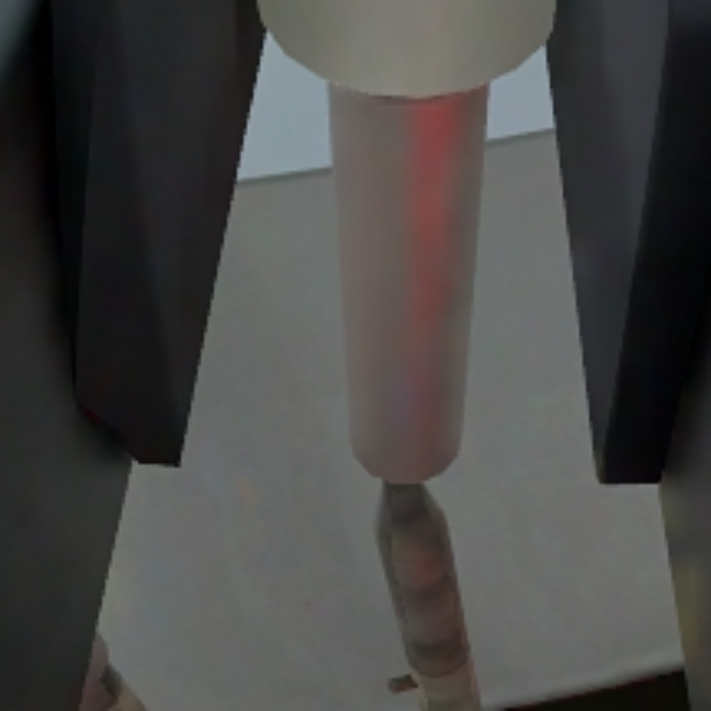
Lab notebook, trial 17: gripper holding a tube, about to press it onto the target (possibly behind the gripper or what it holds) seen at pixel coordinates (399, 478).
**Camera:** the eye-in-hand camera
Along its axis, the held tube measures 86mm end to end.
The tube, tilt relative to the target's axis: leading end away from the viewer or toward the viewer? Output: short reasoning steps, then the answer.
If it were straight, the tube would be seen about 33° from end-on
It's seen about 28° from end-on
Its back end leans 33 - 28 = 5° toward the viewer, so its leading end points away from the viewer
Answer: Away
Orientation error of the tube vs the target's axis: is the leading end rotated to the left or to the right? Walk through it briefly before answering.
Leading end at (405, 435)
50 mm back along its center line: (408, 136)
If it were straight, that would be at (345, 103)
The difference has a component of 54.9 px to the right
At about 12.6 px/mm, that's 54.9 / 12.6 = 4.4 mm
Its back end leans asin(4.4 / 50) = 5° that way, so its leading end points to the left
Answer: Left
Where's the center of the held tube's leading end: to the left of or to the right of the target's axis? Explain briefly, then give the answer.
Leading end at (405, 435), target at (399, 478)
Gap along the axis ≈ 9.2 mm
Pushed straight on, it lands at (413, 477)
Its miss has a component of 13.6 px to the right
Scale that way ≈ 8.9 px/mm
Offset = 13.6 / 8.9 = 1.5 mm
Answer: Right
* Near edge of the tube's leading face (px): (415, 484)
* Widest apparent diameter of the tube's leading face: 113 px
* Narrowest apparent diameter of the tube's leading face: 94 px
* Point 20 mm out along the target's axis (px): (379, 381)
